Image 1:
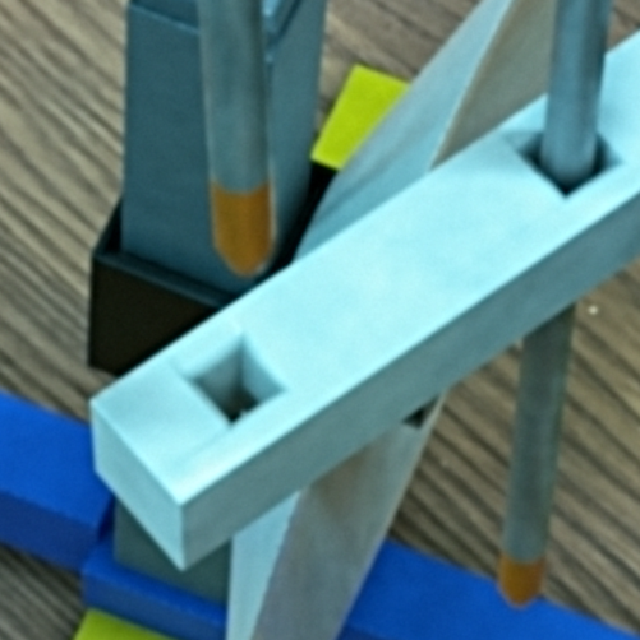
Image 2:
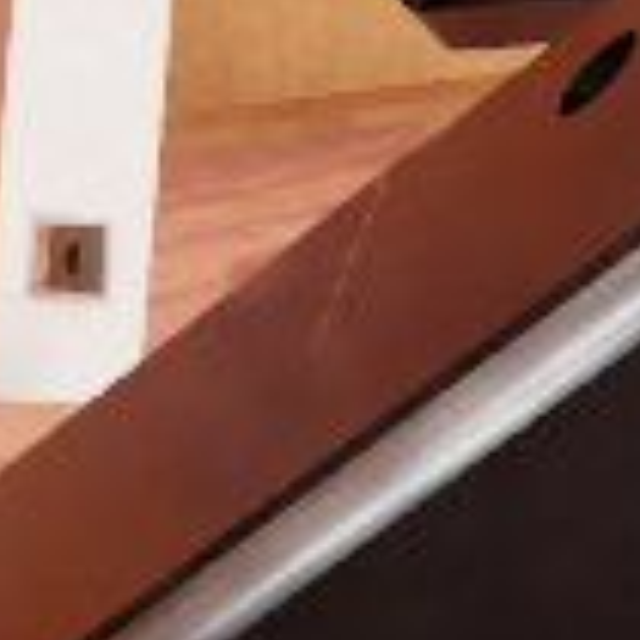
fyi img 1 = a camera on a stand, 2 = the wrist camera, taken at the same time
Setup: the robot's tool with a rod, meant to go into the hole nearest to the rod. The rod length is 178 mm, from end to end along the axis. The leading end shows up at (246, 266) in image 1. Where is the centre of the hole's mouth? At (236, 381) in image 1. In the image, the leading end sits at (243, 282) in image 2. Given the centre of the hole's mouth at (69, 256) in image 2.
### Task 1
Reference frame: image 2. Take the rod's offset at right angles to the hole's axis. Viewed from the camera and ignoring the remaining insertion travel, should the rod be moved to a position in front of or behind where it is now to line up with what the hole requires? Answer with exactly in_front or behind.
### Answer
in_front
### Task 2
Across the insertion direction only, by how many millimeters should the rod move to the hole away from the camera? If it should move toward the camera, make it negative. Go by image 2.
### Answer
-3.0 mm
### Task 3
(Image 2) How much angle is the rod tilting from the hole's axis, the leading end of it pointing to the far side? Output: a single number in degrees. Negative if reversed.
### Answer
7
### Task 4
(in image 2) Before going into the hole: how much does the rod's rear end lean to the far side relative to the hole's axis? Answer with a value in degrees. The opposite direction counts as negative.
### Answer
-7
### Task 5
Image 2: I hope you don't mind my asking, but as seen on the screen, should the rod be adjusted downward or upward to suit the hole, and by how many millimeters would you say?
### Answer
Upward, 1.3 mm
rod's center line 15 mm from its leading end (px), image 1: (240, 161)
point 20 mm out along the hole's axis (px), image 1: (236, 278)
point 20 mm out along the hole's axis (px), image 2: (167, 261)
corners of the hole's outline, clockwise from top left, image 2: (36, 215), (108, 220), (102, 297), (30, 292)
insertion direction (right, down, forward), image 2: [-0.57, 0.03, 0.82]
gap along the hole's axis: 28.0 mm
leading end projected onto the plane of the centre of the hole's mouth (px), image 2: (102, 274)
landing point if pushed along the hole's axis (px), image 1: (245, 411)
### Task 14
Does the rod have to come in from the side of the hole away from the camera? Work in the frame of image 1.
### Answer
No
